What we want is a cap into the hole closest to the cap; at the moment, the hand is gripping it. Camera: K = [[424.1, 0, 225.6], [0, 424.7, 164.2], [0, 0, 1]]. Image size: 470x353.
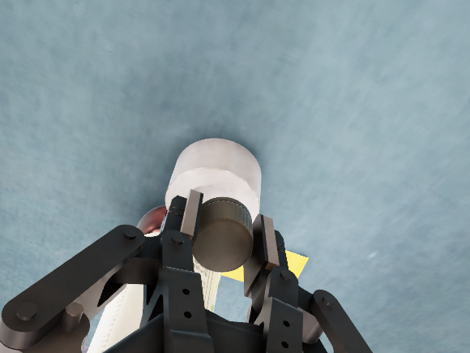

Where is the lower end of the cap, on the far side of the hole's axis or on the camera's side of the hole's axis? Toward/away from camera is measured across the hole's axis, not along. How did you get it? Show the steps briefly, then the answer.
Leading end at (222, 223), hole at (211, 206)
Gap along the axis ≈ 31.1 mm
Pushed straight in, it lands at (228, 185)
Its miss has a component of 24.1 px towards the camera
Scale that way ≈ 1.35 px/mm
Offset = 24.1 / 1.35 = 17.9 mm
Final answer: Camera's side

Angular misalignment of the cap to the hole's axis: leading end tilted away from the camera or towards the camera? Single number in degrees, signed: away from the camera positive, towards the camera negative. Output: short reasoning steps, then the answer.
Leading end at (222, 223)
10 mm back along its center line: (222, 235)
If it were straight, that would be at (220, 238)
The difference has a component of 2.8 px towards the camera
At about 1.5 px/mm, that's 2.8 / 1.5 = 1.9 mm
Its back end leans asin(1.9 / 10) = 11° that way, so its leading end points away from the camera
Final answer: 11

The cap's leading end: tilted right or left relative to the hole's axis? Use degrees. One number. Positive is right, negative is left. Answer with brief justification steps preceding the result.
Leading end at (222, 223)
10 mm back along its center line: (222, 235)
If it were straight, that would be at (220, 238)
The difference has a component of 1.4 px right
At about 2.1 px/mm, that's 1.4 / 2.1 = 0.7 mm
Its back end leans asin(0.7 / 10) = 4° that way, so its leading end points left
Final answer: -4

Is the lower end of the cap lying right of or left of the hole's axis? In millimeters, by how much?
Right, 7.4 mm
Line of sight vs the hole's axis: 42°
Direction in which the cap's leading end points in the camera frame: [0.01, -0.42, 0.91]
